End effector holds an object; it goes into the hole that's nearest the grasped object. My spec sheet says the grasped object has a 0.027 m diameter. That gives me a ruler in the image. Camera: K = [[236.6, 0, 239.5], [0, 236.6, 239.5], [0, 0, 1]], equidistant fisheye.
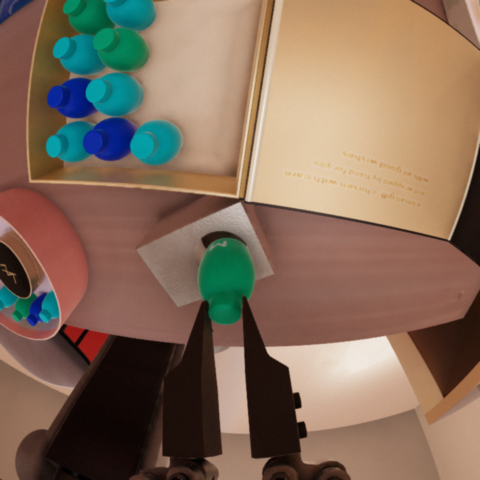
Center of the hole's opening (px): (221, 256)
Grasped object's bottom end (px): (227, 255)
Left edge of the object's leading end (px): (205, 252)
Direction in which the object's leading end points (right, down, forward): [-0.01, -0.53, 0.85]
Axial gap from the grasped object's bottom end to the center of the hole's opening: 2 mm
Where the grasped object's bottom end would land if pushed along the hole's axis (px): (227, 253)
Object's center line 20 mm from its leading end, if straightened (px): (225, 277)
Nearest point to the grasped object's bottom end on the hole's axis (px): (221, 258)
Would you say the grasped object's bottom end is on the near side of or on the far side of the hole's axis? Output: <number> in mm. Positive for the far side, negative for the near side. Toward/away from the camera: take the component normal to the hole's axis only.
-3
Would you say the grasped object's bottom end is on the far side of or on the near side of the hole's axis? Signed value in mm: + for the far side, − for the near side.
-3
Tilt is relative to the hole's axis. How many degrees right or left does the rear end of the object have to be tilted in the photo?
2° left.
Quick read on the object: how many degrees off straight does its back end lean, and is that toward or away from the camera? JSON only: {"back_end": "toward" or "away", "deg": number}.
{"back_end": "away", "deg": 5}
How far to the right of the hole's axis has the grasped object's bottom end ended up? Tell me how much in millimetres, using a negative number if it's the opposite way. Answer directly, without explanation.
3
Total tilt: 6°
